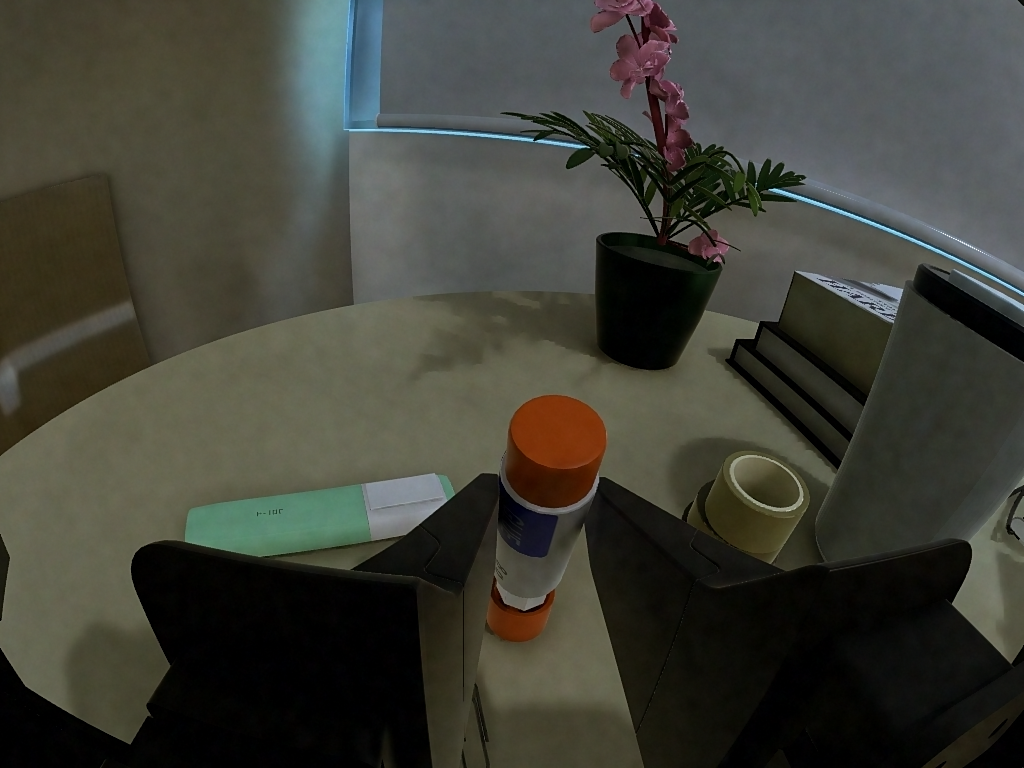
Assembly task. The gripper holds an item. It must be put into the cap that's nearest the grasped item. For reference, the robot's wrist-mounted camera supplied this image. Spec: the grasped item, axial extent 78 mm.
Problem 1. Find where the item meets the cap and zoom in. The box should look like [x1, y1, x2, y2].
[360, 400, 650, 690]
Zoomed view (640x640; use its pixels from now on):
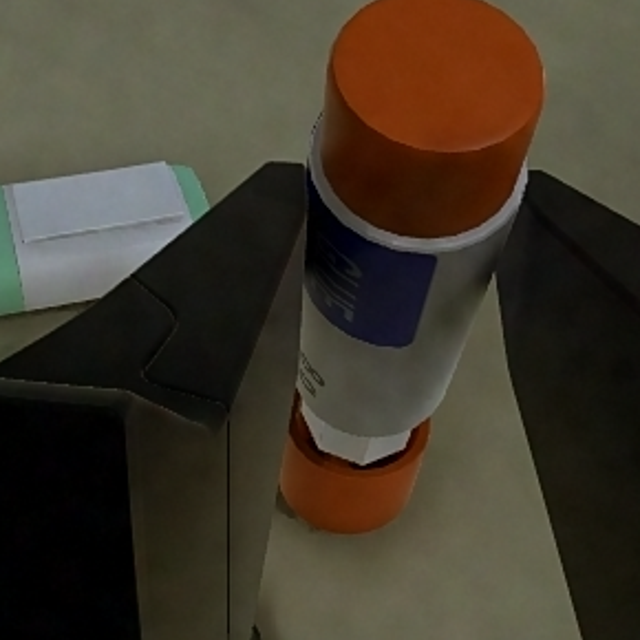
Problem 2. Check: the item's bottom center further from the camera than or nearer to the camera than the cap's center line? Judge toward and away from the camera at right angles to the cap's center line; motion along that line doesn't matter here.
Nearer
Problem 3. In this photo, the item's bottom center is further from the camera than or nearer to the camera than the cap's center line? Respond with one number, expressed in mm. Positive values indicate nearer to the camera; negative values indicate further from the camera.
2.0
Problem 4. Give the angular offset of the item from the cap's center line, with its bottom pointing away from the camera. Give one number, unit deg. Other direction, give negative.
13.3
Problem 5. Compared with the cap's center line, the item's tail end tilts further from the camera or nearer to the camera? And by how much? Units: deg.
13.3 degrees nearer
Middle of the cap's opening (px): (358, 418)
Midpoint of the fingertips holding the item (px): (388, 214)
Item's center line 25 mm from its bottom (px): (377, 338)
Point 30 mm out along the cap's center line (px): (385, 288)
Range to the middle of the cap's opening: 16.0 cm
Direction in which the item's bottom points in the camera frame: [-0.06, 0.71, 0.70]
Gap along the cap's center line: 5.0 mm
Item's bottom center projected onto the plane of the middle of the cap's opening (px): (356, 428)
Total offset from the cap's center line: 2.0 mm
